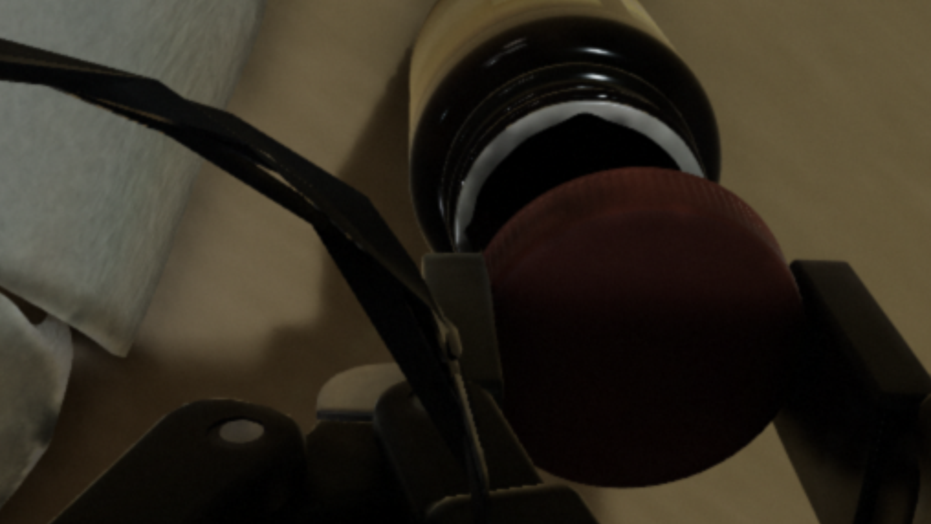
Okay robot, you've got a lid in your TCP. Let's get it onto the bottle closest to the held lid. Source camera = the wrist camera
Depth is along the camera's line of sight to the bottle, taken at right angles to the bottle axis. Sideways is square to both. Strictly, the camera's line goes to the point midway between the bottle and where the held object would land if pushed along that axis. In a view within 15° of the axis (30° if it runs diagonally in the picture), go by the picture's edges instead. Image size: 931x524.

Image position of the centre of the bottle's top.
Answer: (581, 227)
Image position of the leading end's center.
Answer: (624, 314)
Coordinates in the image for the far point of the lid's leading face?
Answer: (666, 435)
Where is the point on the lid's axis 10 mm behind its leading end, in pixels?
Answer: (635, 355)
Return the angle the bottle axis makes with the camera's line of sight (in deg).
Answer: 21
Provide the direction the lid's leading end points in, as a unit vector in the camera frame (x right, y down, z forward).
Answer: [0.03, -0.56, 0.83]
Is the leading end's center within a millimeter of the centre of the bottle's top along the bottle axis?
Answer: No
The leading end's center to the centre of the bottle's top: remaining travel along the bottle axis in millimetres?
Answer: 16.1 mm
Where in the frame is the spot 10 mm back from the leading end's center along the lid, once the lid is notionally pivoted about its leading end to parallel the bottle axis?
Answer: (636, 347)
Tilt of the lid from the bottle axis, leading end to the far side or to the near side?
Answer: Near side
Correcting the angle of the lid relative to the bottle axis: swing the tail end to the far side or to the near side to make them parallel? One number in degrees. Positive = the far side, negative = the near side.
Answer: -6
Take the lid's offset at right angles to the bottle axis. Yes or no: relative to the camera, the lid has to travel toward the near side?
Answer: Yes
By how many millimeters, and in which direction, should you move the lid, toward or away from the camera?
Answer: 6.9 mm toward the camera
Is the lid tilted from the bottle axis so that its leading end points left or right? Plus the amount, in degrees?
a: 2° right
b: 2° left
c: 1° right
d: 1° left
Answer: a
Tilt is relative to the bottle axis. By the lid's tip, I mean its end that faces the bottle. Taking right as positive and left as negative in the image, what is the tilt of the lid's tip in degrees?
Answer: 2°
